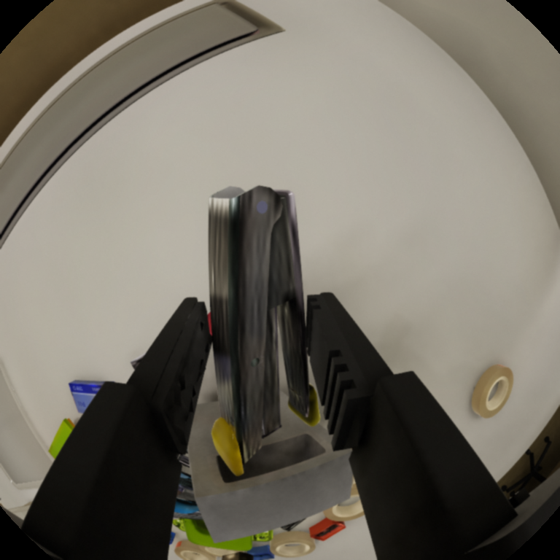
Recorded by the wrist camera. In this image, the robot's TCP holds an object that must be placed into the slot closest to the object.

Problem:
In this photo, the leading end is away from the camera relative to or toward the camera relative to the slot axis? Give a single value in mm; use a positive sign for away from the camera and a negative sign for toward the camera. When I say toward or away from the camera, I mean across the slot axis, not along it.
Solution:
+2
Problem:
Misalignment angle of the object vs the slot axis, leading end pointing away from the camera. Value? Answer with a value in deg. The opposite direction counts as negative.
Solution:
+24
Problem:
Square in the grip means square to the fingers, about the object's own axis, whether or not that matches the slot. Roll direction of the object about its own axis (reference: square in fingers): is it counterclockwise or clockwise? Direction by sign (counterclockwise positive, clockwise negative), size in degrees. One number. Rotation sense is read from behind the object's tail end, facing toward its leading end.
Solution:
+33
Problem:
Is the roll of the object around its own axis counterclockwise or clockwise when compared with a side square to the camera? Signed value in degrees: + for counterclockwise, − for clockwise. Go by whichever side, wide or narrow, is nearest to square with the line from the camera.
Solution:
+32
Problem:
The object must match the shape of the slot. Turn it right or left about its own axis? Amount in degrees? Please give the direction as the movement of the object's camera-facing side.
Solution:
left, 14 deg
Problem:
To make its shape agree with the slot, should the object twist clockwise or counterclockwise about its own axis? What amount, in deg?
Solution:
clockwise, 14 deg
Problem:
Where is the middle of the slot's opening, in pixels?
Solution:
(271, 457)
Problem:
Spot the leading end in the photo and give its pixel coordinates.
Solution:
(269, 436)
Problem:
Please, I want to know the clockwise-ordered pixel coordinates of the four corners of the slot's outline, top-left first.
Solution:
(214, 456), (307, 432), (329, 452), (223, 483)
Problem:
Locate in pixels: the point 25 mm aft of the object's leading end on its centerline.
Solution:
(265, 400)
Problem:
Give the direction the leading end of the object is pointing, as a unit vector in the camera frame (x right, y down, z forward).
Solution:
[0.02, 0.92, 0.39]
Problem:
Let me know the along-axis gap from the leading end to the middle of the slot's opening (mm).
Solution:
10 mm
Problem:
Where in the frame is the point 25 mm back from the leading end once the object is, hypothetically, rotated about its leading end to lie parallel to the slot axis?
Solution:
(263, 383)
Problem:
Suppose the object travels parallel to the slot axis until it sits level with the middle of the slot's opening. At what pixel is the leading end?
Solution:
(271, 453)
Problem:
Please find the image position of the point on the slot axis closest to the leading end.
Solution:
(268, 439)
